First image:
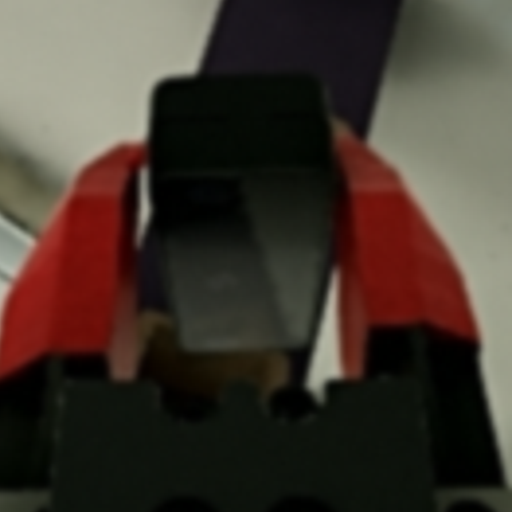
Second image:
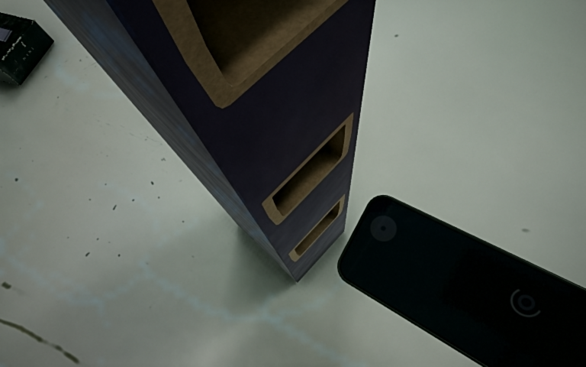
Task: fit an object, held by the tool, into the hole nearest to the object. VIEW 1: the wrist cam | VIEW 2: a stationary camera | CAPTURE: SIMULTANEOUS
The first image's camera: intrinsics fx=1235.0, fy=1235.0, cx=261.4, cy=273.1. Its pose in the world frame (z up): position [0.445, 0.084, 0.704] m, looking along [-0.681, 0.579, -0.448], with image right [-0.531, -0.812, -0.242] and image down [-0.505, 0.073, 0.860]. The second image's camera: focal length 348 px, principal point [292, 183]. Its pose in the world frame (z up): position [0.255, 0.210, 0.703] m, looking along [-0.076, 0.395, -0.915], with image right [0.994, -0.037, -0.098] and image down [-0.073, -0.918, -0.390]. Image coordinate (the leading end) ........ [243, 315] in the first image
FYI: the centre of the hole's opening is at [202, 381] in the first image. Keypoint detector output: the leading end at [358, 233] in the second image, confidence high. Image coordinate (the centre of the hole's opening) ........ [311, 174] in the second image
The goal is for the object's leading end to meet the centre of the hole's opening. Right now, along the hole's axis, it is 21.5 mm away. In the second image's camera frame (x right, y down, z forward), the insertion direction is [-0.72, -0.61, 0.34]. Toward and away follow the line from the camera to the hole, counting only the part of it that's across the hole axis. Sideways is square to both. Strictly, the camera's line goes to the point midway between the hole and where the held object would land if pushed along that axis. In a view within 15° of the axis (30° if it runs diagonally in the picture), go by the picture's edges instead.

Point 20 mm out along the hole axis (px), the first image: [219, 349]
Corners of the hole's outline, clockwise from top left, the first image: [149, 319], [279, 361], [257, 444], [122, 401]
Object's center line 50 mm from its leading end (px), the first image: [242, 224]
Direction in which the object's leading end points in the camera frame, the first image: [-0.01, 0.34, 0.94]
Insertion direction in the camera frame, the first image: [-0.21, 0.40, 0.89]
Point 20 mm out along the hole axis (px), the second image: [362, 215]
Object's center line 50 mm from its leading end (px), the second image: [533, 328]
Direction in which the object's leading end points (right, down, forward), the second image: [-0.81, -0.42, 0.40]
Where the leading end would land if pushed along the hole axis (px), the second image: [307, 190]
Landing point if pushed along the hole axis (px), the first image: [224, 350]
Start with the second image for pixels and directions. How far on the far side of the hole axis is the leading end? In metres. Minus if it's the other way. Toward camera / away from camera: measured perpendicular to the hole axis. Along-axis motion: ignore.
0.0075
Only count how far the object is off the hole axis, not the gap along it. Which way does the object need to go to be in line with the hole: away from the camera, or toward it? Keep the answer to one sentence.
It needs to go toward the camera.
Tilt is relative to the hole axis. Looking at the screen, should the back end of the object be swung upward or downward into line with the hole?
downward
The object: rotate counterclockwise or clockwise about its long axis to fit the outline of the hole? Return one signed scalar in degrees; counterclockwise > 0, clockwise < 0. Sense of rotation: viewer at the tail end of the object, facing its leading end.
-17
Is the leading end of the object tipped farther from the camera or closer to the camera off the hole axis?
Farther
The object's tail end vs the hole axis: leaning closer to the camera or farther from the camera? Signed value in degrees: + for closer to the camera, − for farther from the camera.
4
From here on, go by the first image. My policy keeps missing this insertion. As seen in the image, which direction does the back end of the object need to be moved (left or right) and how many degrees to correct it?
Right, 9 degrees
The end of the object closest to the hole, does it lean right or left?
It leans right.
